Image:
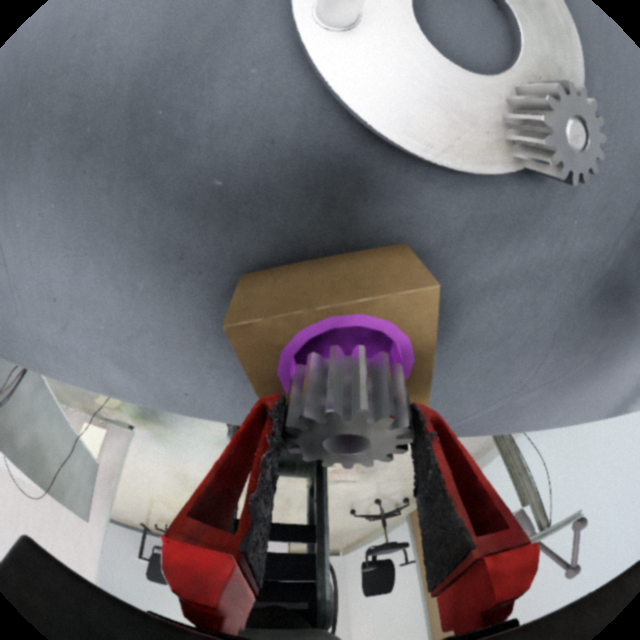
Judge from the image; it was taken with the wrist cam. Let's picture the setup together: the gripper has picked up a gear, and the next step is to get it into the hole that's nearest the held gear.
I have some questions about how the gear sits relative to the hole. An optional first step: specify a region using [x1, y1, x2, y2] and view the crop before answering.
[200, 250, 420, 470]
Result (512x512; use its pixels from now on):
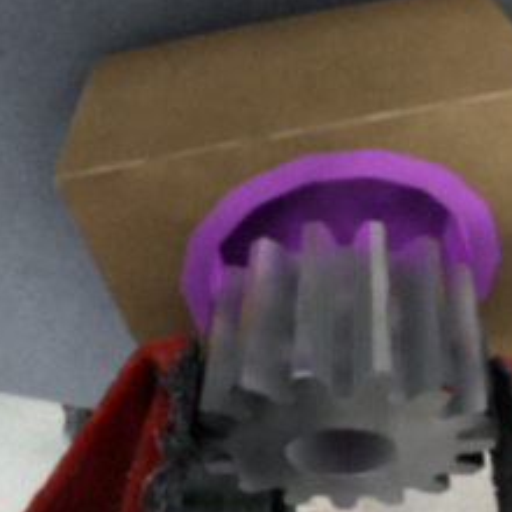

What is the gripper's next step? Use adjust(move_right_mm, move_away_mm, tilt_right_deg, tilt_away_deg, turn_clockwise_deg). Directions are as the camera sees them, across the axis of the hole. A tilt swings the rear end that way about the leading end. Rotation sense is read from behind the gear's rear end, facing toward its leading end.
adjust(0.3, 0.6, 8, -3, 0)
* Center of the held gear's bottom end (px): (345, 313)
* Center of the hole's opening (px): (342, 282)
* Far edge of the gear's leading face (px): (358, 383)
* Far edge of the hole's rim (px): (355, 361)
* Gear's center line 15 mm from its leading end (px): (344, 394)
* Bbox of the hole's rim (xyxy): [209, 177, 471, 362]
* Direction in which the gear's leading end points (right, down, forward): [0.08, -0.63, 0.77]
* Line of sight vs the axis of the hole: 46 degrees
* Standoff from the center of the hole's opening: 7.3 mm
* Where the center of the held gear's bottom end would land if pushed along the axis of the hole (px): (340, 280)
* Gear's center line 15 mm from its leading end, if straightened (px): (358, 390)
